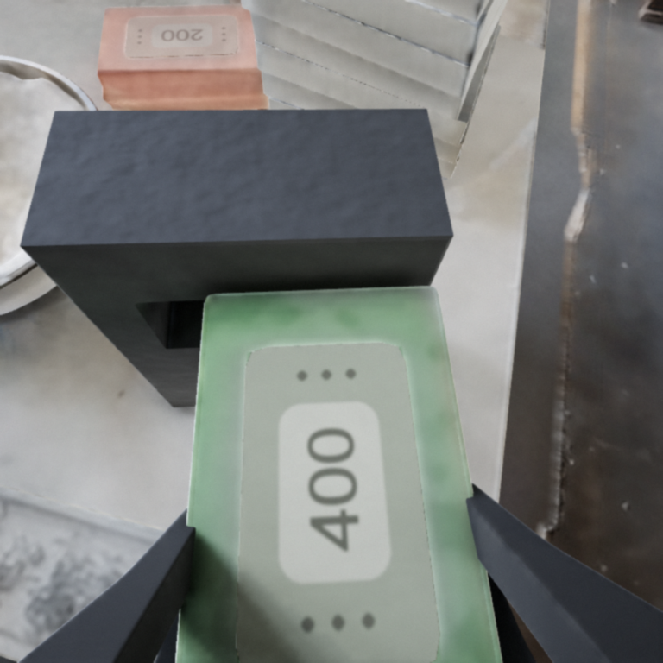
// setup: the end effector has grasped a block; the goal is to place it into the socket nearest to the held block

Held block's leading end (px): (322, 315)
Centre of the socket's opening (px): (252, 324)
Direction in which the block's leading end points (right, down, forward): [-0.05, -0.90, 0.44]

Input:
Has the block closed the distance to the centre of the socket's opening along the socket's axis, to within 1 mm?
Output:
No
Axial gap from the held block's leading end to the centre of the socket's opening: 4.4 mm
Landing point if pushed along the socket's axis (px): (321, 301)

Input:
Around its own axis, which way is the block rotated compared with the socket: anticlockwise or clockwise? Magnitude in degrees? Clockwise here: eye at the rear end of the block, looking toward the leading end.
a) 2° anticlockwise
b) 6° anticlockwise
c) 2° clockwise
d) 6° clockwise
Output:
a

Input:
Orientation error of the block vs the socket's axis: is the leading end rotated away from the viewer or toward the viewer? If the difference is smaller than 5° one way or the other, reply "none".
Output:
none

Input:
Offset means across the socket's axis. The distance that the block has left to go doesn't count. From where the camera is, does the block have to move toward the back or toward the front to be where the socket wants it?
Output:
back

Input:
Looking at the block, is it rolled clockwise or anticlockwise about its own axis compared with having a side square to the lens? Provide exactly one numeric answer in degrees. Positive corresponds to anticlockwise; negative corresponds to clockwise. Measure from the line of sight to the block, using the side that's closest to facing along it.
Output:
-1
